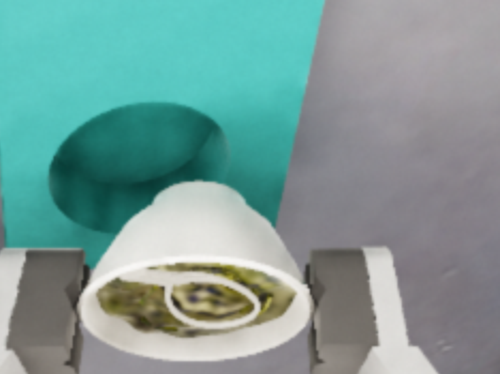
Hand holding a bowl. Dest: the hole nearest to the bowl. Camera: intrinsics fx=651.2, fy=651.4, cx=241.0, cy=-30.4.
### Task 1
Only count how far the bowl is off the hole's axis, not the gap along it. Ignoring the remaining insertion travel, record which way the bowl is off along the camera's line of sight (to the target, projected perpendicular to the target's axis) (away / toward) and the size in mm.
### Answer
Toward, 5.3 mm
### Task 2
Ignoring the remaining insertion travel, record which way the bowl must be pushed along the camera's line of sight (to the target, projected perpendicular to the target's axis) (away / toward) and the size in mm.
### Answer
Away, 5.3 mm
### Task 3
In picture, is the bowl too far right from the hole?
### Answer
Yes
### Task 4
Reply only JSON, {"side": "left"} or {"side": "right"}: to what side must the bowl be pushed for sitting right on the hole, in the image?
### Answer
{"side": "left"}
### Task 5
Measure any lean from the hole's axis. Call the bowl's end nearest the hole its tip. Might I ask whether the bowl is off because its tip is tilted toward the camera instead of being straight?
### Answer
Yes
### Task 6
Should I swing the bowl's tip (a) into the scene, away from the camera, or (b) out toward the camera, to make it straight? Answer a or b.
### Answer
a
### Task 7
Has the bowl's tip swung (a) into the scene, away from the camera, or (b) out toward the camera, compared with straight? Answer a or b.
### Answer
b
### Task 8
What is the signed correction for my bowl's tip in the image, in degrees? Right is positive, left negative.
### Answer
-13°
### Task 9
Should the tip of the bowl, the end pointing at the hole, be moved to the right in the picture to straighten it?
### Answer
No
